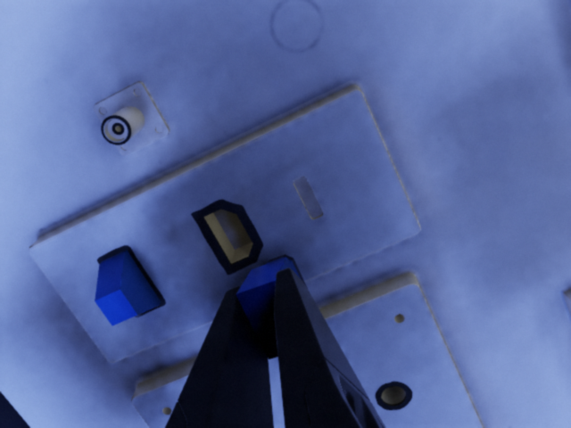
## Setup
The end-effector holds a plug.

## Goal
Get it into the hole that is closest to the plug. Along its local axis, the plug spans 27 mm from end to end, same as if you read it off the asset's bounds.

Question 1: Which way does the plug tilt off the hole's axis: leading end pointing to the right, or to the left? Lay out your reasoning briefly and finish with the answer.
Leading end at (290, 279)
20 mm back along its center line: (276, 309)
If it were straight, that would be at (289, 313)
The difference has a component of 13.7 px to the left
At about 3.56 px/mm, that's 13.7 / 3.56 = 3.8 mm
Its back end leans asin(3.8 / 20) = 11° that way, so its leading end points to the right
Final answer: Right
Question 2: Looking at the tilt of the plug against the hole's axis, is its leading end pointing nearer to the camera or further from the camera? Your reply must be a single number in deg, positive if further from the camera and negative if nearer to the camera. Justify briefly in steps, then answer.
Leading end at (290, 279)
20 mm back along its center line: (276, 309)
If it were straight, that would be at (289, 313)
The difference has a component of 1.6 px nearer to the camera
At about 3.09 px/mm, that's 1.6 / 3.09 = 0.5 mm
Its back end leans asin(0.5 / 20) = 1° that way, so its leading end points further from the camera
Final answer: 1
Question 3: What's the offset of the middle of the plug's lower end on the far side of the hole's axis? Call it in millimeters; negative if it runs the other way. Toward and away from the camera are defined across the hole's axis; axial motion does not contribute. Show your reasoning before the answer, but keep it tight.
Leading end at (290, 279), hole at (230, 236)
Gap along the axis ≈ 4.4 mm
Pushed straight in, it lands at (290, 272)
Its miss has a component of 28.5 px further from the camera
Scale that way ≈ 2.82 px/mm
Offset = 28.5 / 2.82 = 10.1 mm
Final answer: 10.1
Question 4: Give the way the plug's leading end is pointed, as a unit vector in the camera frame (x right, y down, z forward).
[0.20, -0.31, 0.93]
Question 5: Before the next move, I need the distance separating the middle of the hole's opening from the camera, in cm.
16.8 cm
